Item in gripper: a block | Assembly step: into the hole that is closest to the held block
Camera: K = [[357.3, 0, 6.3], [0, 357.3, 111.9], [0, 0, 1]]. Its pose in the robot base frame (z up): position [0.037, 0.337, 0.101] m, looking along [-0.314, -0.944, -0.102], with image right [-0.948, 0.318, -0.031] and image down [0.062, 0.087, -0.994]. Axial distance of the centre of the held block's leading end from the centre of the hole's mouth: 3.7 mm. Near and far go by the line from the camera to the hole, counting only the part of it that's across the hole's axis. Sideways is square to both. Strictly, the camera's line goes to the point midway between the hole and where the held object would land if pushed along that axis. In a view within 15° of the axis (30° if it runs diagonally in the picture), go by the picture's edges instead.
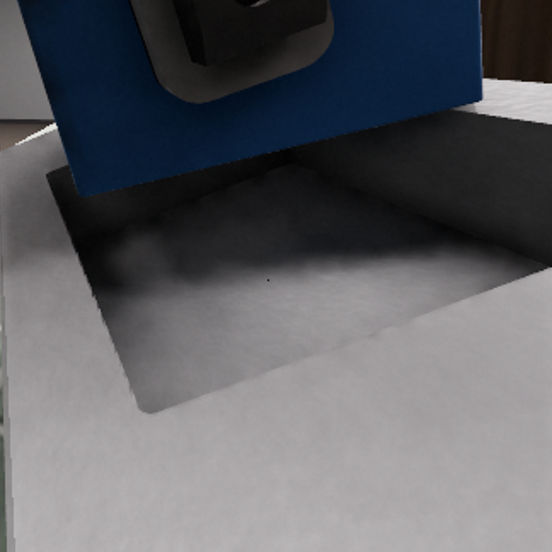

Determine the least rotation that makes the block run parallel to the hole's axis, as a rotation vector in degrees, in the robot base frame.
[2, 3, -1]
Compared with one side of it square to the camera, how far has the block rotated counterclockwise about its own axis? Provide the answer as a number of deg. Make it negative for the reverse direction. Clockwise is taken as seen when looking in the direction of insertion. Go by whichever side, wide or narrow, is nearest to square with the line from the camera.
17
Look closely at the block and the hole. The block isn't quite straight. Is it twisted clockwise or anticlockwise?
clockwise
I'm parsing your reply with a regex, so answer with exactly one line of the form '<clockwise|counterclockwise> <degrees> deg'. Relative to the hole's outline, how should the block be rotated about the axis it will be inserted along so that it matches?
counterclockwise 9 deg
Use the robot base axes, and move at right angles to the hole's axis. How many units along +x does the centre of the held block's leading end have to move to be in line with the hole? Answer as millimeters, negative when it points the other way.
15
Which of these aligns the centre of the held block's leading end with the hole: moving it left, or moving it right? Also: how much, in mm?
4 mm right
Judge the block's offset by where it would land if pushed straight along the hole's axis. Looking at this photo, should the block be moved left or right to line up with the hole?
It should be moved right.
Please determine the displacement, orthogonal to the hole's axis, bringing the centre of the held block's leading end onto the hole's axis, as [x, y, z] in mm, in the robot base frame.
[15.2, 23.5, -5.5]
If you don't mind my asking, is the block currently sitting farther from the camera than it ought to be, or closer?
farther
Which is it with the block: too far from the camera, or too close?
Too far from the camera, 28 mm.
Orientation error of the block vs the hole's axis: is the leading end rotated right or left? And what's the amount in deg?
4° left
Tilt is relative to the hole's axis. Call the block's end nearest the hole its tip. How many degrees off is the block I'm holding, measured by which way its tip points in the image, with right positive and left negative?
-4°
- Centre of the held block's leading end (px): (191, 107)
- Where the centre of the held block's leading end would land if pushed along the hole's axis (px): (195, 120)
